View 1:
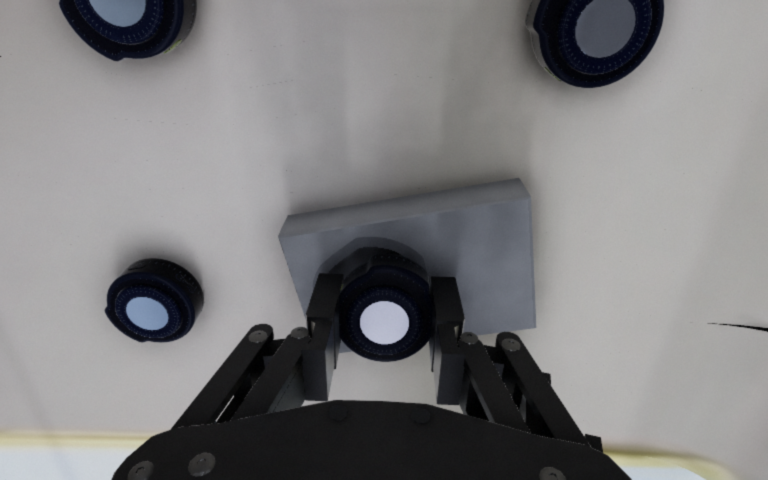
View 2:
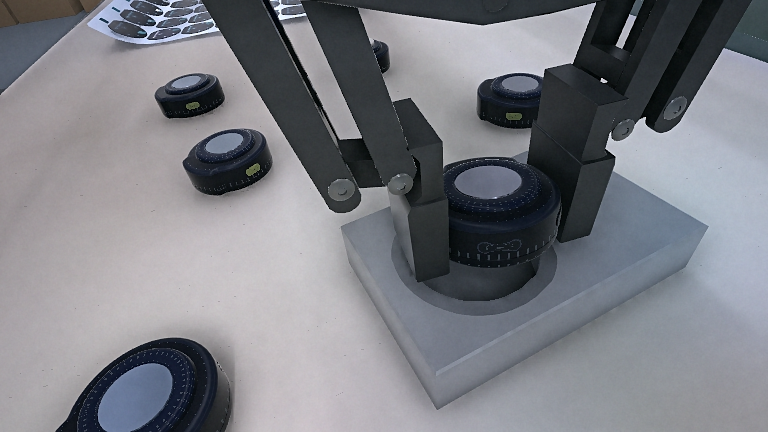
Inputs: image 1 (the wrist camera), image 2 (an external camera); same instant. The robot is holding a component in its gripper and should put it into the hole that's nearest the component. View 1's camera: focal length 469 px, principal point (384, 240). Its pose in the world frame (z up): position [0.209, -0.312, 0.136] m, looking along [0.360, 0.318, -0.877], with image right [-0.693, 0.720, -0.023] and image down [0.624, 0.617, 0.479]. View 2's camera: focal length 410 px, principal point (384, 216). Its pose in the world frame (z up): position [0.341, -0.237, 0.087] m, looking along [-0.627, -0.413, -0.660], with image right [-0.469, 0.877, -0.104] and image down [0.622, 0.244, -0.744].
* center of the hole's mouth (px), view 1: (373, 291)
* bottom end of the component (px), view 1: (386, 300)
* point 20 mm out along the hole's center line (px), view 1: (369, 333)
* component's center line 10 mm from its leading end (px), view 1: (385, 316)
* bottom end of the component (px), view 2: (487, 224)
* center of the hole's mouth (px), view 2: (470, 245)
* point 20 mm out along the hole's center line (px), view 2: (473, 177)
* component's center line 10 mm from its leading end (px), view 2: (487, 187)
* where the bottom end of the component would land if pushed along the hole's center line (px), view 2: (486, 239)
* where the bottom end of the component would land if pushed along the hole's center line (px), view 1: (386, 291)
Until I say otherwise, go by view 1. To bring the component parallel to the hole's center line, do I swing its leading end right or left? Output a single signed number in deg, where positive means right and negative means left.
-1
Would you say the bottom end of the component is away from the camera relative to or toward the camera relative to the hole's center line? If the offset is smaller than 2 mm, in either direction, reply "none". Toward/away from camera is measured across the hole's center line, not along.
none
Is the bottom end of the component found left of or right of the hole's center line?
right
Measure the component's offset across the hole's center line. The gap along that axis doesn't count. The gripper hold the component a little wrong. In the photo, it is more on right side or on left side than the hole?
Right side
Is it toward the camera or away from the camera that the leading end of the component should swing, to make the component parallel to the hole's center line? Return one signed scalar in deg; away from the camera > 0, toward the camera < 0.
-9
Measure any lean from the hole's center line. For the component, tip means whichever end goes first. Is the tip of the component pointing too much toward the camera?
No
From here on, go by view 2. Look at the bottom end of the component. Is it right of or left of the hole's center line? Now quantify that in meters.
right, 0.0036 m
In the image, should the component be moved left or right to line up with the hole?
Left
